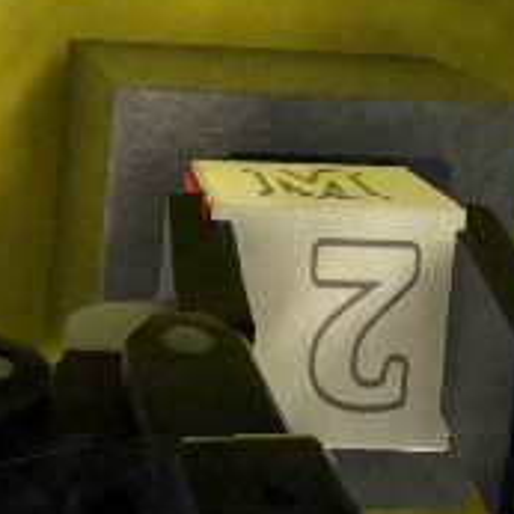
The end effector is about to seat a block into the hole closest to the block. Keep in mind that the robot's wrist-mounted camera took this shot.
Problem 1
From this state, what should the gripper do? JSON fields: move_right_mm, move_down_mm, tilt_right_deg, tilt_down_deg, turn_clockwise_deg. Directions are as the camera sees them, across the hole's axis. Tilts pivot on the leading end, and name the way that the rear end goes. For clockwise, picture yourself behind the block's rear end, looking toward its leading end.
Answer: {"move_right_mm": 10.3, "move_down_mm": 5.6, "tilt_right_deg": 11, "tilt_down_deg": 8, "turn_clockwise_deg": 2}
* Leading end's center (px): (291, 267)
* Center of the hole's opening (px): (325, 268)
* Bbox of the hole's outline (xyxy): [196, 151, 454, 377]
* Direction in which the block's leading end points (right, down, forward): [0.00, -0.10, 0.99]
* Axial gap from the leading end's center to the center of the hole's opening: 12.9 mm
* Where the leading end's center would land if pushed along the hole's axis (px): (262, 237)
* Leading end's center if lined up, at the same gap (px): (358, 298)
